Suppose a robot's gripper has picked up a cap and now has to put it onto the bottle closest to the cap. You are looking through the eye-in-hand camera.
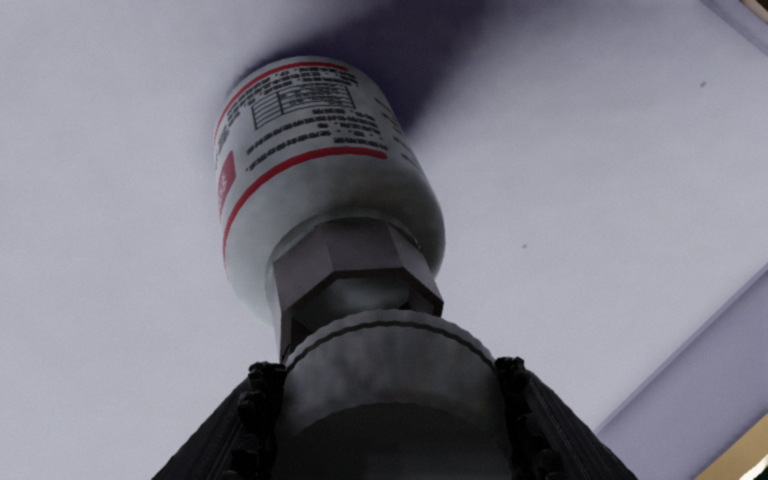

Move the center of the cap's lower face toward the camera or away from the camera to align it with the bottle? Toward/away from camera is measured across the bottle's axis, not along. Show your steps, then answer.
Leading end at [391, 400], bottle at [361, 333]
Gap along the axis ≈ 11.2 mm
Pushed straight on, it lands at [373, 341]
Its miss has a component of 10.9 px away from the camera
Scale that way ≈ 5.08 px/mm
Offset = 10.9 / 5.08 = 2.1 mm
Answer: toward
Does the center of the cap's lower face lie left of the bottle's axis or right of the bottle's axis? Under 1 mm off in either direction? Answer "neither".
right
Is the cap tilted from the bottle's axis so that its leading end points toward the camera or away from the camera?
away
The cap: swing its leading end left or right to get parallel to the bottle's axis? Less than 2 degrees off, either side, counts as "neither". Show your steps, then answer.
Leading end at [391, 400]
10 mm back along its center line: [391, 457]
If it were straight, that would be at [409, 461]
The difference has a component of 16.4 px left
At about 8.37 px/mm, that's 16.4 / 8.37 = 2.0 mm
Its rear end leans asin(2.0 / 10) = 12° that way, so its leading end points right
Answer: left
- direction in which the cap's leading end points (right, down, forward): [0.00, -0.51, 0.86]
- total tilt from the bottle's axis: 14 degrees
